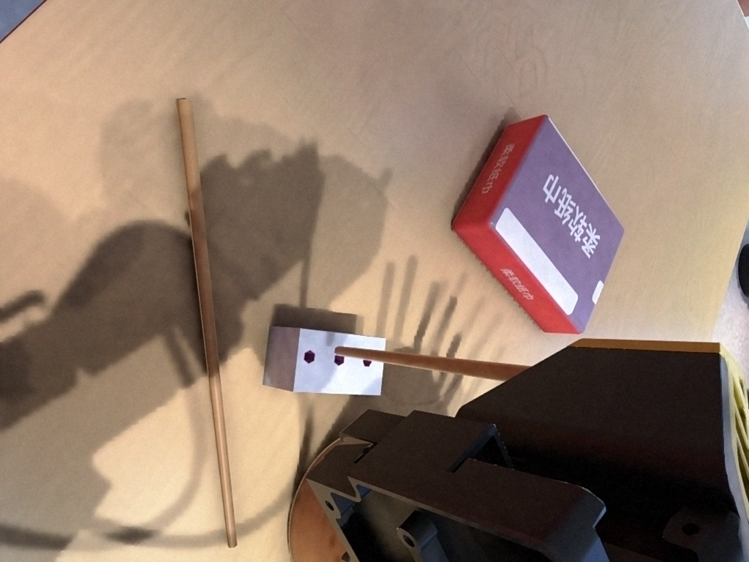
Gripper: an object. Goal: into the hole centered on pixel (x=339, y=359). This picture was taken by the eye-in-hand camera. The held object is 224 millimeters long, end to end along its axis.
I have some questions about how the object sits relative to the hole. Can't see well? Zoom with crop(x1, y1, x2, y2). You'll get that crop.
crop(280, 300, 380, 400)
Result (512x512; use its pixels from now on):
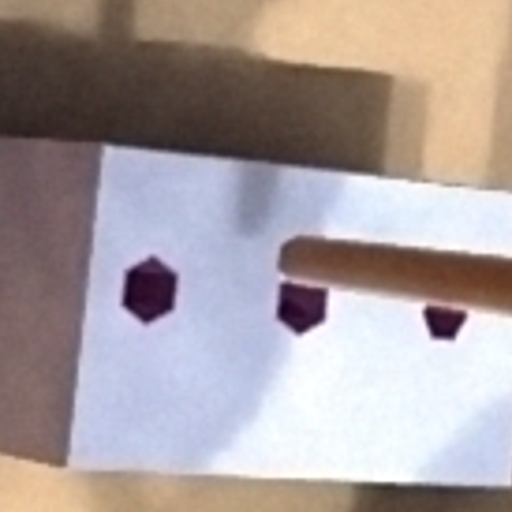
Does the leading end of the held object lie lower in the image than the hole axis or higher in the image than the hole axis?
Higher
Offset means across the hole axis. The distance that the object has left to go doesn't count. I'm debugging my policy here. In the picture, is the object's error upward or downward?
Upward
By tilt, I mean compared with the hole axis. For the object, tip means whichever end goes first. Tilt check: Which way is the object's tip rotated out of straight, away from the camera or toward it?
The tip is rotated 3° away from the camera.
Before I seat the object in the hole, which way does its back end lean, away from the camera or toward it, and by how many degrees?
Toward the camera, by 3 degrees.
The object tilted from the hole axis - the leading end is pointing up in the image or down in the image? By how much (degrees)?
0°
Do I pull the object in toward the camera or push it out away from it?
Push it out away from the camera, 8.0 mm.
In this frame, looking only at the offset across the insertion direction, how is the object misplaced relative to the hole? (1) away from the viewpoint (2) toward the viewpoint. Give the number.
2
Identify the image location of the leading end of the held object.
(296, 259)
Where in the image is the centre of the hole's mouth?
(302, 302)
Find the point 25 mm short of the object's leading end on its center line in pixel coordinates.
(438, 277)
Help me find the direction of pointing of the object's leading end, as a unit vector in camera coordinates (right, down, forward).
[-0.56, 0.03, 0.83]
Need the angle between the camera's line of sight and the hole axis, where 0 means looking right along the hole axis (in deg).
35°
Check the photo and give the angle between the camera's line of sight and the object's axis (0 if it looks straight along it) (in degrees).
31°
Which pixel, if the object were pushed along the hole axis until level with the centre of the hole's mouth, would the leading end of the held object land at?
(242, 252)
